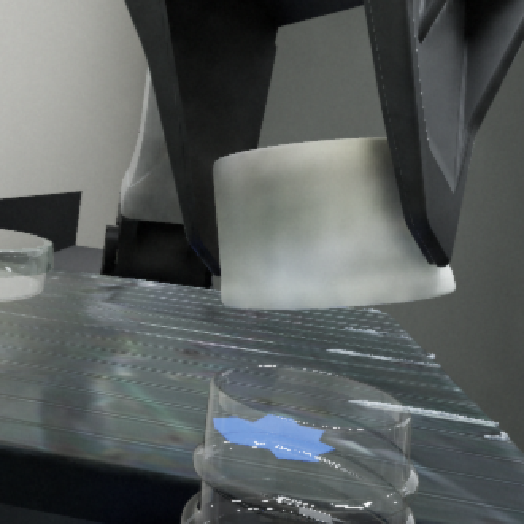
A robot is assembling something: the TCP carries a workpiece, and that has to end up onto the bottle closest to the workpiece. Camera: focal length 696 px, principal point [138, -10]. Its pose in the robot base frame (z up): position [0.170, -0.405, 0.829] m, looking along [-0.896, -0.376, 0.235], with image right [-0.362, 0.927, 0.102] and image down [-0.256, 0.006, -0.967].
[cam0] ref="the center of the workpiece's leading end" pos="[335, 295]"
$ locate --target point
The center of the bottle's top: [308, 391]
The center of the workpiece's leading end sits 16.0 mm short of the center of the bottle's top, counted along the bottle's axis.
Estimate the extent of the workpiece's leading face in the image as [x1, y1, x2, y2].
[222, 284, 456, 310]

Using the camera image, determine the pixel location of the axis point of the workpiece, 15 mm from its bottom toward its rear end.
[321, 208]

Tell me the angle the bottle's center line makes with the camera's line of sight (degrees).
75

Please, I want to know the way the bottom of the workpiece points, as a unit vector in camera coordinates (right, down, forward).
[0.08, 0.94, -0.34]

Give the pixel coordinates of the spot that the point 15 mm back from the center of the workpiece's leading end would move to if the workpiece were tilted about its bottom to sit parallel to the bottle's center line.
[337, 209]

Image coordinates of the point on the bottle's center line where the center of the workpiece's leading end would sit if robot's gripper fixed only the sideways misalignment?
[311, 293]

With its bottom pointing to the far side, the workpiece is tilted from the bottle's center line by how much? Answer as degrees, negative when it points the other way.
-3

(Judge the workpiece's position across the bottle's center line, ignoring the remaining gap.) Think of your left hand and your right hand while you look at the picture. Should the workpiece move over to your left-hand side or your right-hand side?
It should move over to the left-hand side.

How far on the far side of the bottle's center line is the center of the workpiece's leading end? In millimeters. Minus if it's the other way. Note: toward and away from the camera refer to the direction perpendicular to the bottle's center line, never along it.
1.4

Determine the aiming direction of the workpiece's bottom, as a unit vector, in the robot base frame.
[0.03, 0.20, -0.98]

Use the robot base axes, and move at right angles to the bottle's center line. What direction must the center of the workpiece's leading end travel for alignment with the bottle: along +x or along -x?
+x

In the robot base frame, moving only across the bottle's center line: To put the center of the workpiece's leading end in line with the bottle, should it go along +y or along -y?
-y

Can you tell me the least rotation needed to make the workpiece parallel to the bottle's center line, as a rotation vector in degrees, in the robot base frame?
[-12, 2, 0]

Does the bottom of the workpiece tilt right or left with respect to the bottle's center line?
Right

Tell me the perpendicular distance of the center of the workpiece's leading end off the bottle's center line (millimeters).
4.3
